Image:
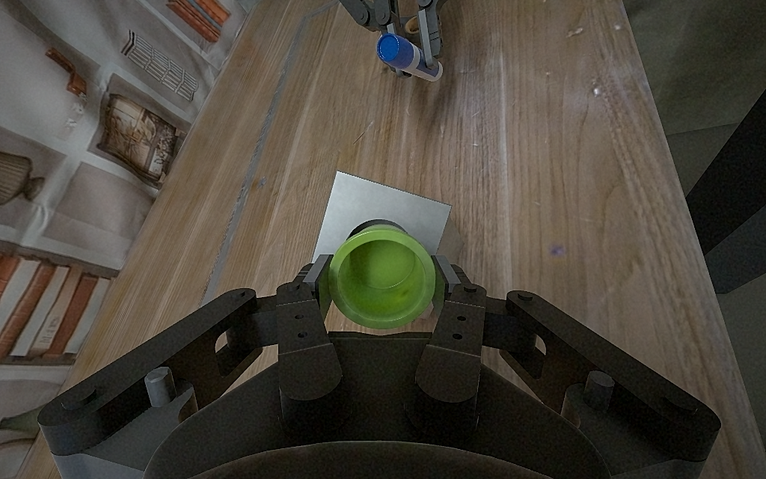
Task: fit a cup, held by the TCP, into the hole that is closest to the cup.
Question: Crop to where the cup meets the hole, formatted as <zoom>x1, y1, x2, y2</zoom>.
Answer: <zoom>290, 180, 450, 340</zoom>
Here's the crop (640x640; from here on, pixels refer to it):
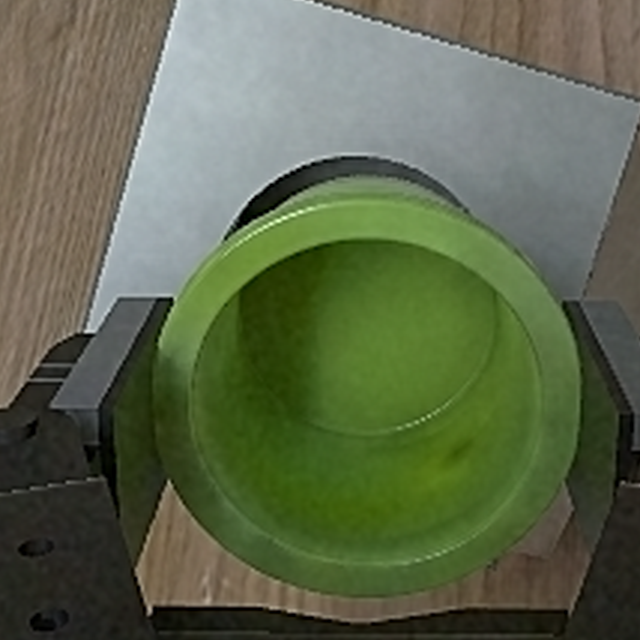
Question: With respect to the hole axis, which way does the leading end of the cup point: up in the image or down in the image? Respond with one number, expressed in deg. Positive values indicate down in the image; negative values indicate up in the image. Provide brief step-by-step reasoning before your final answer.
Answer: Leading end at x=367, y=308
30 mm back along its center line: x=367, y=392
If it were straight, that would be at x=372, y=354
The difference has a component of 39.6 px down in the image
At about 8.05 px/mm, that's 39.6 / 8.05 = 4.9 mm
Its rear end leans asin(4.9 / 30) = 9° that way, so its leading end points up in the image
=> -9
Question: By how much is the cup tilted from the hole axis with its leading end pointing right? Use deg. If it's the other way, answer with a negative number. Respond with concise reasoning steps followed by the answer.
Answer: Leading end at x=367, y=308
30 mm back along its center line: x=367, y=392
If it were straight, that would be at x=372, y=354
The difference has a component of 5.6 px left
At about 8.19 px/mm, that's 5.6 / 8.19 = 0.7 mm
Its rear end leans asin(0.7 / 30) = 1° that way, so its leading end points right
=> +1
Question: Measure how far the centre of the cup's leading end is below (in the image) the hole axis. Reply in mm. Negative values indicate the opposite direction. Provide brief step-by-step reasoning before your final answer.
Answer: Leading end at x=367, y=308, hole at x=355, y=301
Gap along the axis ≈ 6.2 mm
Pushed straight in, it lands at x=367, y=301
Its miss has a component of 0.0 px down in the image
Scale that way ≈ 6.52 px/mm
Offset = 0.0 / 6.52 = 0.0 mm
=> 0.0
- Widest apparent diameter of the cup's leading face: 275 px
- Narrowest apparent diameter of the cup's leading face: 259 px
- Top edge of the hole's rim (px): x=355, y=155
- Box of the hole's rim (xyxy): [210, 156, 498, 441]
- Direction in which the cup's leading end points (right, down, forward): [0.00, -0.28, 0.96]
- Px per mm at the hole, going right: 6.6
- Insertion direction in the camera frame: [-0.02, -0.12, 0.99]
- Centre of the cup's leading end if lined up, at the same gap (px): x=355, y=308
